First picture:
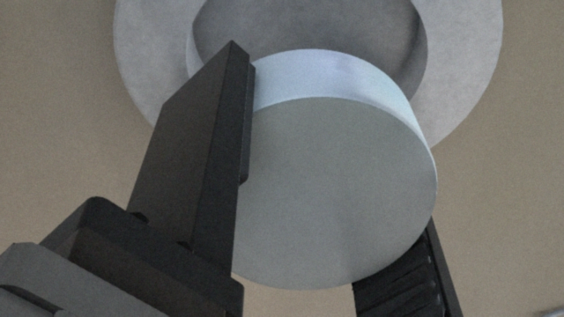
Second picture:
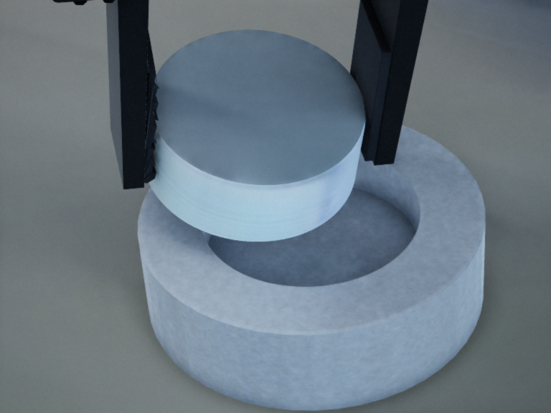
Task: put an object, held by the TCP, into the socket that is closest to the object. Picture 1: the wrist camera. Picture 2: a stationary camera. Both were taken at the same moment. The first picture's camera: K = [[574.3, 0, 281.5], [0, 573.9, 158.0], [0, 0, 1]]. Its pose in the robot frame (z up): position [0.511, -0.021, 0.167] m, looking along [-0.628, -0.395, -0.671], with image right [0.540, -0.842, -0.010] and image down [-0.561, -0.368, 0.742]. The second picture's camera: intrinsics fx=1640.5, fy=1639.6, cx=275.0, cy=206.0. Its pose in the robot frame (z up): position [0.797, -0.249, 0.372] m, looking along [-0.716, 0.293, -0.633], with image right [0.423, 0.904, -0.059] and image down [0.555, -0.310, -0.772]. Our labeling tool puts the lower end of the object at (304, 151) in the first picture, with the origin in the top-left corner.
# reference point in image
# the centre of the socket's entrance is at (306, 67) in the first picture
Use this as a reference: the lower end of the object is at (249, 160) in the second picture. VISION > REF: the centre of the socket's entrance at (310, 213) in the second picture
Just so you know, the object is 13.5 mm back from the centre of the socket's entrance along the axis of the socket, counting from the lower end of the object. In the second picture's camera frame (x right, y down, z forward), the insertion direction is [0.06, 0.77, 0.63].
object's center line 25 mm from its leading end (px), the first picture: (312, 203)
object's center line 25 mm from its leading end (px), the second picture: (256, 106)
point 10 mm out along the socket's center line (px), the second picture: (309, 188)
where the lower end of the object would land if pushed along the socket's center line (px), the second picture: (252, 192)
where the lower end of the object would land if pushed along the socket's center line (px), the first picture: (304, 121)
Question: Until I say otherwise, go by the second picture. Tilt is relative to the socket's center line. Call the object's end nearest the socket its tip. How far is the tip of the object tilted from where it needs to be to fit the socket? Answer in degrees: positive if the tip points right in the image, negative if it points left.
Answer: -8°
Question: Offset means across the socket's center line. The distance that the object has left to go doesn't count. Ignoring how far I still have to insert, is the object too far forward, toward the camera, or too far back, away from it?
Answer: It's too far back.
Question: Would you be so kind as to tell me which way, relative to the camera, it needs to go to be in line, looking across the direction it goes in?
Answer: Toward the camera
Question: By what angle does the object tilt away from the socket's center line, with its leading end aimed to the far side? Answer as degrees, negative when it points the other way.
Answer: 10
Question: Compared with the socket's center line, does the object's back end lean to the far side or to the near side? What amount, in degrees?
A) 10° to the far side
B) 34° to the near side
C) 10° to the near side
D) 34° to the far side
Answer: C
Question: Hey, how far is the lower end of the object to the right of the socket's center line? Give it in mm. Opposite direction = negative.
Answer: -18
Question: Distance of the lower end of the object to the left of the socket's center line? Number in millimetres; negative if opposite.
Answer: 18
